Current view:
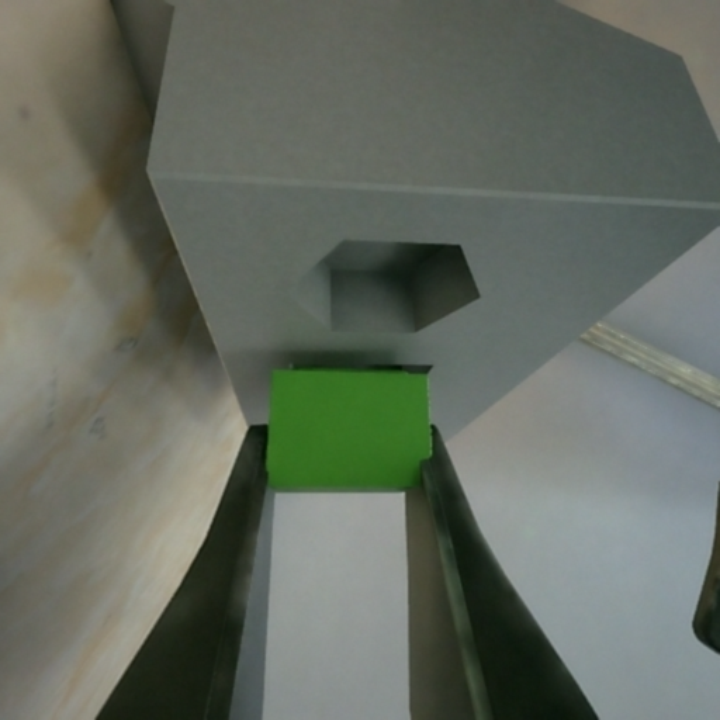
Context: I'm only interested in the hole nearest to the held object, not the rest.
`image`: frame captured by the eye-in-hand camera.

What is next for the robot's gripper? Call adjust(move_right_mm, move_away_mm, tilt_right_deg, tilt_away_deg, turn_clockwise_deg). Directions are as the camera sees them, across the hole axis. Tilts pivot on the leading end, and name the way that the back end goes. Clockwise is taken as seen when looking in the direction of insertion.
adjust(2.6, 12.9, 2, -5, 0)

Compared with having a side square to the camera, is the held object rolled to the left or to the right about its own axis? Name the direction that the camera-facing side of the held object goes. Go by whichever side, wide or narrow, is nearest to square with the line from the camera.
right
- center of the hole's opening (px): [355, 388]
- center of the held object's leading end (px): [344, 384]
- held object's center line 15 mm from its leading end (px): [344, 449]
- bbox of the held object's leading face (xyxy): [285, 366, 412, 398]
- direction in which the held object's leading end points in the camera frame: [0.00, -0.95, 0.30]
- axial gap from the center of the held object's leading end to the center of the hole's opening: 3 mm
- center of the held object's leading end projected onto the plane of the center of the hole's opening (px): [344, 370]
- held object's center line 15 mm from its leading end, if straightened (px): [346, 448]
